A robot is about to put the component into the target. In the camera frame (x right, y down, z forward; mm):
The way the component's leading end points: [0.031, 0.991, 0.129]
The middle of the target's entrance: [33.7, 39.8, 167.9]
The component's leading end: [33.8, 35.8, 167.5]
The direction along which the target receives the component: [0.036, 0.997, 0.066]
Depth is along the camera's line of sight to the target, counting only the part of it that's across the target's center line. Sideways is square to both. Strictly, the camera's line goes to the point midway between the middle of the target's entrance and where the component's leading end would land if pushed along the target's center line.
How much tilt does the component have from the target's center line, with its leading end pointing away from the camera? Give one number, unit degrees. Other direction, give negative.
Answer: 3

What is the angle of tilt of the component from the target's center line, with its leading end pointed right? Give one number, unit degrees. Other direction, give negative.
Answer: -1

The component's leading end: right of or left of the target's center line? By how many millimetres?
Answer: 0.2 mm right
